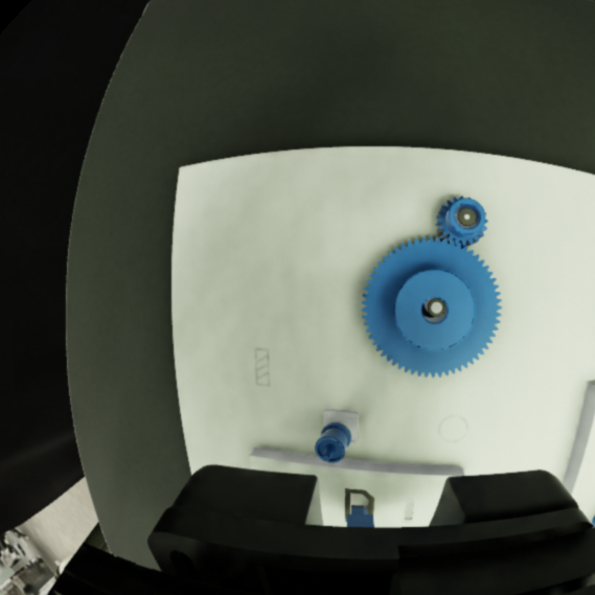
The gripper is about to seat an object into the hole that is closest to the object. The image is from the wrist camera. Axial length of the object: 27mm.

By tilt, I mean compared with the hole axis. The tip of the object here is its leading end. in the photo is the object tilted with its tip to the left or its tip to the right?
left
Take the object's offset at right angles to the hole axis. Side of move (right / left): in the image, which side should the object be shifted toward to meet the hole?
Left
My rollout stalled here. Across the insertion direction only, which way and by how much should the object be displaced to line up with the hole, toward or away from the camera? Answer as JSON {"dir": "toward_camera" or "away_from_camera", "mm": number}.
{"dir": "away_from_camera", "mm": 3.4}
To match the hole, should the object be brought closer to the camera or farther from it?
Farther
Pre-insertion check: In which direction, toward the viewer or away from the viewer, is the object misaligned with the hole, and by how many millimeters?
Toward the viewer, 3.4 mm
